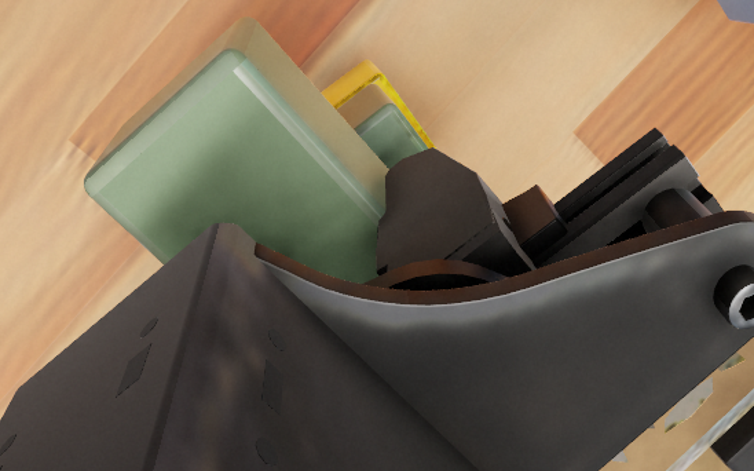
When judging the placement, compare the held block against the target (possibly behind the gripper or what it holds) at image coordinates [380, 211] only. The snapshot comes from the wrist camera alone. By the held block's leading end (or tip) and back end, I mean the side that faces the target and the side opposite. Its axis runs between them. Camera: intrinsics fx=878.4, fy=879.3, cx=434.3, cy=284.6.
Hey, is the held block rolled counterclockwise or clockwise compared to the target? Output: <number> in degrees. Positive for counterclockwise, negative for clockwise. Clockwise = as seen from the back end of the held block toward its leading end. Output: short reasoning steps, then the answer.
Across its leading end, its midline runs from (297, 305) to (423, 206)
Matched to the target, that would run from (298, 305) to (422, 205)
So it's rolled about 0°
=> 0

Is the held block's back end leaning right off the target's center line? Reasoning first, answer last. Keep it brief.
Leading end at (359, 256)
10 mm back along its center line: (360, 280)
If it were straight, that would be at (365, 275)
The difference has a component of 6.5 px left
At about 5.85 px/mm, that's 6.5 / 5.85 = 1.1 mm
Its back end leans asin(1.1 / 10) = 6° that way, so its leading end points right
=> No

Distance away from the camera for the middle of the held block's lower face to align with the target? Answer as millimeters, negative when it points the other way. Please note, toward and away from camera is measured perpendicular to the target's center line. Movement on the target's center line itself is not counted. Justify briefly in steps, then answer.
Leading end at (359, 256), target at (380, 211)
Gap along the axis ≈ 8.1 mm
Pushed straight on, it lands at (354, 242)
Its miss has a component of 20.9 px farther from the camera
Scale that way ≈ 5.05 px/mm
Offset = 20.9 / 5.05 = 4.1 mm
=> -4.1

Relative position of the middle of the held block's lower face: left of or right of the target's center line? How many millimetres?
6.6 mm left

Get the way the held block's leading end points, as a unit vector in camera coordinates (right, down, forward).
[-0.09, -0.44, 0.89]

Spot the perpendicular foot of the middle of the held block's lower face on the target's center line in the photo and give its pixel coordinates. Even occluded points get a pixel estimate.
(385, 223)

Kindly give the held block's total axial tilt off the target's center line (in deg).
7
